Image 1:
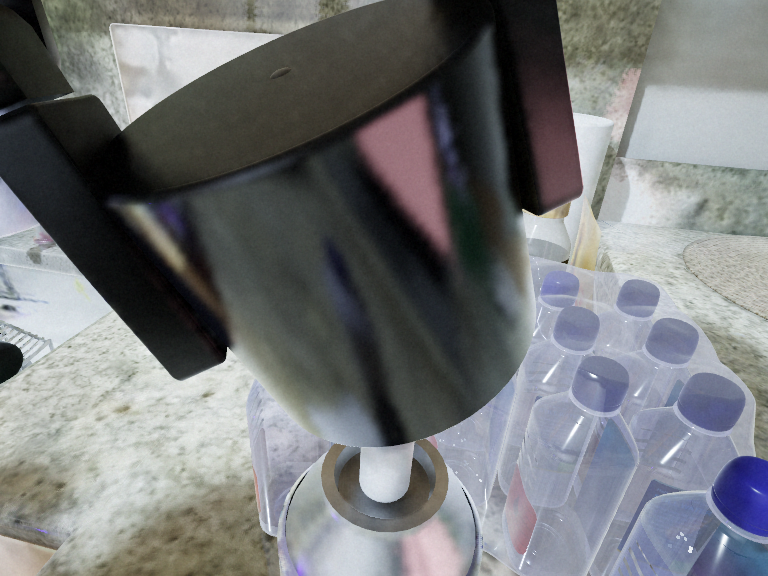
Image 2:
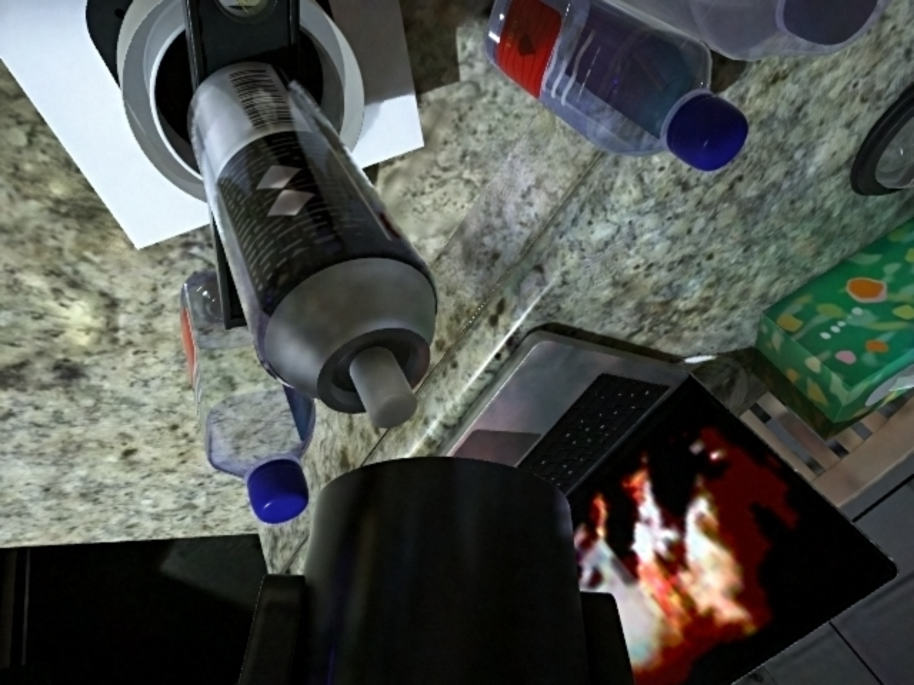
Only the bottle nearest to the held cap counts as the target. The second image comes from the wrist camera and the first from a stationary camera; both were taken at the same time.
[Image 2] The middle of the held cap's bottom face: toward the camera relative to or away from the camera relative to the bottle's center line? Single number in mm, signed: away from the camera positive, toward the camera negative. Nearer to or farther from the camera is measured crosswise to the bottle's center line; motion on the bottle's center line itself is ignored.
0
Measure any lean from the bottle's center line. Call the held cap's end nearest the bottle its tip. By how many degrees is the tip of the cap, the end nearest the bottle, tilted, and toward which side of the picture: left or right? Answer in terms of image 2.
26.0° to the right
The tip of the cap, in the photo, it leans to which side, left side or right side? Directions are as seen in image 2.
right
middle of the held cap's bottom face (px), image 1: (394, 318)
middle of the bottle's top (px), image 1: (388, 428)
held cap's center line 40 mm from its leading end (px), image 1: (303, 122)
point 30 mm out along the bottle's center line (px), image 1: (397, 311)
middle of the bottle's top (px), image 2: (395, 414)
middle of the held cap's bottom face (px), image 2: (442, 516)
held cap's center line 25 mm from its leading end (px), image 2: (438, 652)
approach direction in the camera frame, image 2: [-0.42, -0.66, 0.62]
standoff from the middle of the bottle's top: 28 mm
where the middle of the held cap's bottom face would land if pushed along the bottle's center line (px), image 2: (393, 414)
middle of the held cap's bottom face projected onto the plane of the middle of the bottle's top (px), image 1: (385, 427)
